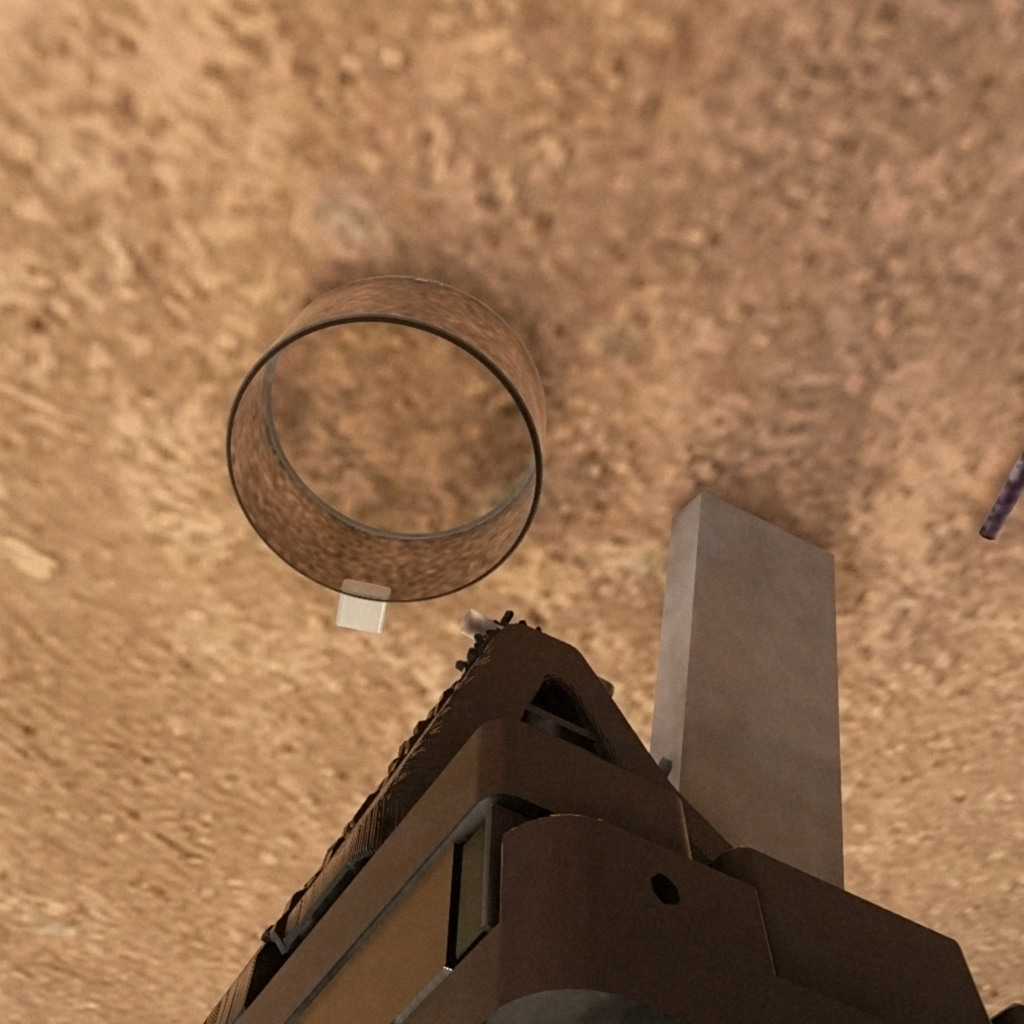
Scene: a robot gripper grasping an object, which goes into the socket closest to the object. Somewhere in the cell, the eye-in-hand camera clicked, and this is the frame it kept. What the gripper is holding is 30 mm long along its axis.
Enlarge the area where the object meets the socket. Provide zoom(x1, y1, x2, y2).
zoom(570, 630, 750, 810)
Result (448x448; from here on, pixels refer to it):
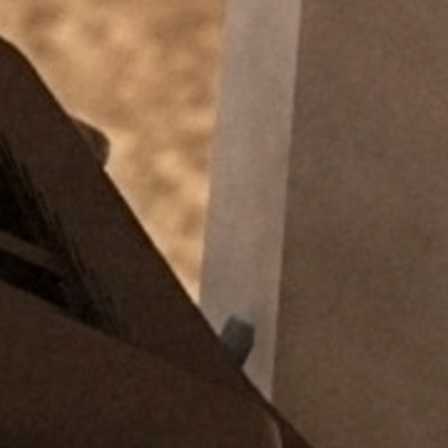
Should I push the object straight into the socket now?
No. Tilt the object's back end 5° down in the image, pivoting on its leading end. Shift the object 8 mm down in the image and 1 mm toward the camera. Then slide it straight in.
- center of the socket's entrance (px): [234, 344]
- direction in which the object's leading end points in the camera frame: [0.85, 0.48, 0.23]
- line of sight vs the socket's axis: 62°
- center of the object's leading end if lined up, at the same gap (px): [61, 275]
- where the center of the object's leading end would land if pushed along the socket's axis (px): [265, 232]
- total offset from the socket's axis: 8 mm
